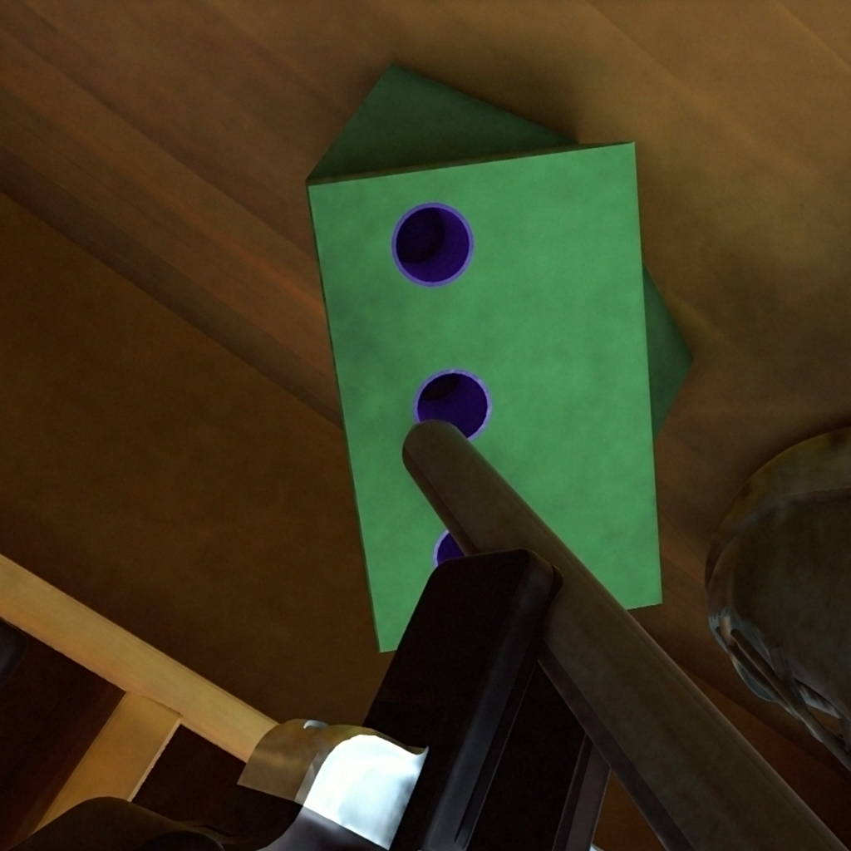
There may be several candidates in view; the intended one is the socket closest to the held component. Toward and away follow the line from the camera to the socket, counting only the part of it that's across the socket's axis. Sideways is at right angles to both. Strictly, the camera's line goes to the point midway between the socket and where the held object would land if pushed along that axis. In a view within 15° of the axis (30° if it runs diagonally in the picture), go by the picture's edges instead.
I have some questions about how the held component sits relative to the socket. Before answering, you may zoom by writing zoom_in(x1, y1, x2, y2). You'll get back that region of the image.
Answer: zoom_in(280, 350, 510, 580)
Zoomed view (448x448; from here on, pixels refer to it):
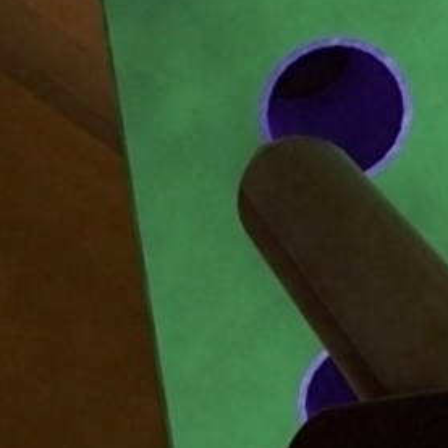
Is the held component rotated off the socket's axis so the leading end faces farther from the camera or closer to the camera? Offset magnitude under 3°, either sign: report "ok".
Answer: closer
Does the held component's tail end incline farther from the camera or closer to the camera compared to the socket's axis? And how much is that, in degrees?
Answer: farther, 6°
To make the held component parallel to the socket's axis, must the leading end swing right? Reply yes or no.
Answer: yes
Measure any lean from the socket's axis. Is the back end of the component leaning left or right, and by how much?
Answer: Right, 6°
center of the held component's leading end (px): (266, 156)
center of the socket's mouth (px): (335, 112)
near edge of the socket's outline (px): (306, 52)
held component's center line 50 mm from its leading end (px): (430, 361)
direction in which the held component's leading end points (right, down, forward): [-0.26, -0.31, 0.92]
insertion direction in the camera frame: [-0.12, -0.27, 0.96]
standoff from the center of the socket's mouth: 16 mm
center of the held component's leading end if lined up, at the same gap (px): (358, 152)
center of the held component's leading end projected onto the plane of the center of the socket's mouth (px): (250, 116)
